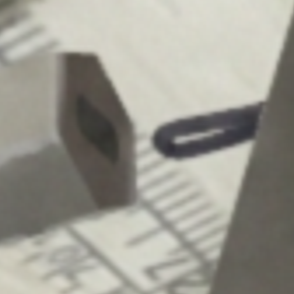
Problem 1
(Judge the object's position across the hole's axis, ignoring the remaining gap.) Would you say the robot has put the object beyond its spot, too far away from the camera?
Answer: Yes
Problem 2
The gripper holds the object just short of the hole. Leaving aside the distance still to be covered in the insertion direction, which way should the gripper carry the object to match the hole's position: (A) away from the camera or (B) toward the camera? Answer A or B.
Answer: B
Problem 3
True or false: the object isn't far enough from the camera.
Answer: False
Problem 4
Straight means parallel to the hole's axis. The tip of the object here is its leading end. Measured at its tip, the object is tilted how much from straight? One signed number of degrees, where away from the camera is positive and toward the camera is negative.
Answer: +7°
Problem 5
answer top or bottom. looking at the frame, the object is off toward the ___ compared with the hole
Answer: bottom
